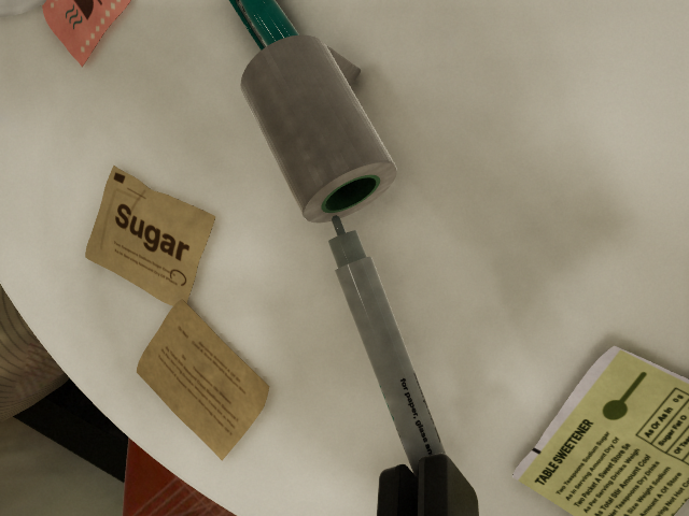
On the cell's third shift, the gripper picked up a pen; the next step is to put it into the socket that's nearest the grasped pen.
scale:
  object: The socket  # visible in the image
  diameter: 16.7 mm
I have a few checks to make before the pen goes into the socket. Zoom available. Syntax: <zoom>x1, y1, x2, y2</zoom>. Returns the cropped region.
<zoom>260, 70, 500, 310</zoom>
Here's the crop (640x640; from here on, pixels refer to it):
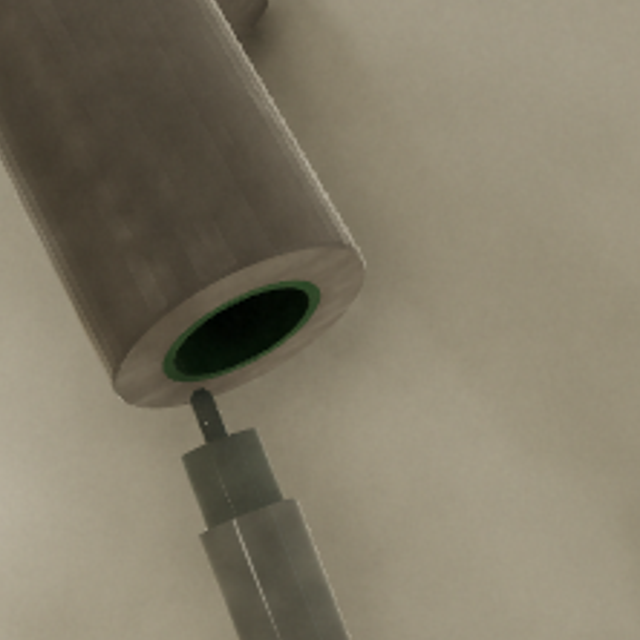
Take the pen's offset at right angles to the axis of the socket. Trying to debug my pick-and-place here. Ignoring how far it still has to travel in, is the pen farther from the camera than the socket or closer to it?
Farther
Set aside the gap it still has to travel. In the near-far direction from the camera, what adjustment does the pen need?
Move it nearer the camera.
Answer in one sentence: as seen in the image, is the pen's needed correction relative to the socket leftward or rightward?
Its needed correction is rightward.
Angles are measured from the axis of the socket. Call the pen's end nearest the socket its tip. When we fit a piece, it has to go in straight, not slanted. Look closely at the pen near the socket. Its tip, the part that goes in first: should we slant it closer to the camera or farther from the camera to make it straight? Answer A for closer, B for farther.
B
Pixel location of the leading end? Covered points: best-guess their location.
(197, 388)
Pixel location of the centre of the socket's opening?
(242, 333)
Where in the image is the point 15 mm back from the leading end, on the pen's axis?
(245, 513)
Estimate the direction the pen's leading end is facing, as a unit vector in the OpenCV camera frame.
[-0.36, -0.93, 0.07]
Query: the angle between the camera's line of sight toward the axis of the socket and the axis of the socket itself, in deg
68
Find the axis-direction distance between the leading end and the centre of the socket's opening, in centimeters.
0.26
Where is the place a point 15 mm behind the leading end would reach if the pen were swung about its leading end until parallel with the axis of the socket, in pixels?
(257, 503)
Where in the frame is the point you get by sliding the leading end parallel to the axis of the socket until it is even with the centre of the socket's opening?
(187, 369)
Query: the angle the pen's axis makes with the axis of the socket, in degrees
13
